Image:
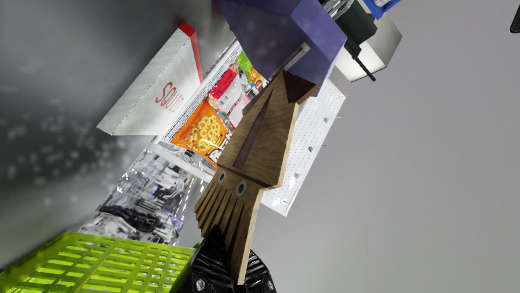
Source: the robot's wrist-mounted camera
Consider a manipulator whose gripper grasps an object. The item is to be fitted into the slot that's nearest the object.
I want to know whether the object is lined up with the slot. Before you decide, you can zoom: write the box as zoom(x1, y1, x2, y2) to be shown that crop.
zoom(110, 0, 370, 260)
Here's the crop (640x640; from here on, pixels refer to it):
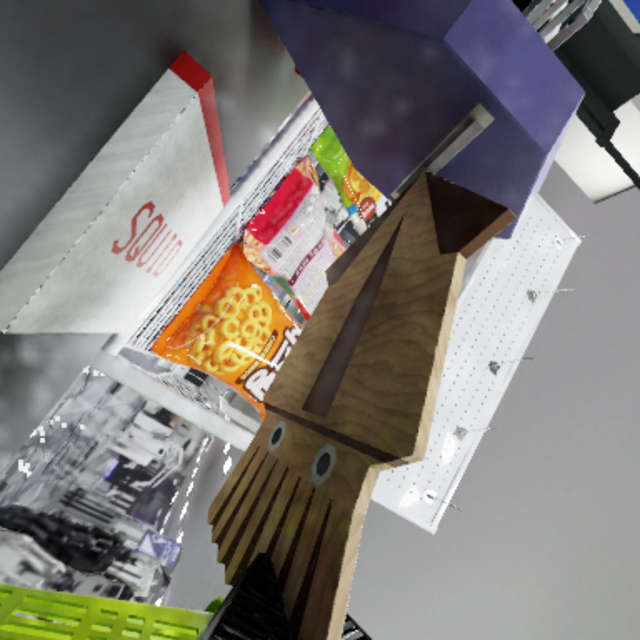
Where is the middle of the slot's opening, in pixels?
(431, 164)
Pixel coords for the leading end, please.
(428, 173)
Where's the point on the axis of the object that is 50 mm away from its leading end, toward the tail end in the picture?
(388, 260)
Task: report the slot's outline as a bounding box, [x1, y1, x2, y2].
[395, 114, 483, 199]
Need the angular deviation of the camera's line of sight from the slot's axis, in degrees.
52°
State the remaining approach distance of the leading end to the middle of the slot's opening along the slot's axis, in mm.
1.2 mm
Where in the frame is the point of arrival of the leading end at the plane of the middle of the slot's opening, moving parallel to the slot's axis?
(429, 171)
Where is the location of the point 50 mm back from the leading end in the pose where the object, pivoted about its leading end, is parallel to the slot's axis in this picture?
(374, 253)
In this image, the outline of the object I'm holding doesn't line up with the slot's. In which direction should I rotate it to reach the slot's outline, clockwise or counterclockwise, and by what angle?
Counterclockwise, 12°.
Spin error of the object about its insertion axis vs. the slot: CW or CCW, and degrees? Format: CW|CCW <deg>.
CW 12
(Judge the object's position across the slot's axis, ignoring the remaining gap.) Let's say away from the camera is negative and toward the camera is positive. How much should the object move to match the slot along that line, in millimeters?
+4.8 mm
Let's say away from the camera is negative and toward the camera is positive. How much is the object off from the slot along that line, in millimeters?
-4.8 mm
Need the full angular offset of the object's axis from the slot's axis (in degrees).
9°
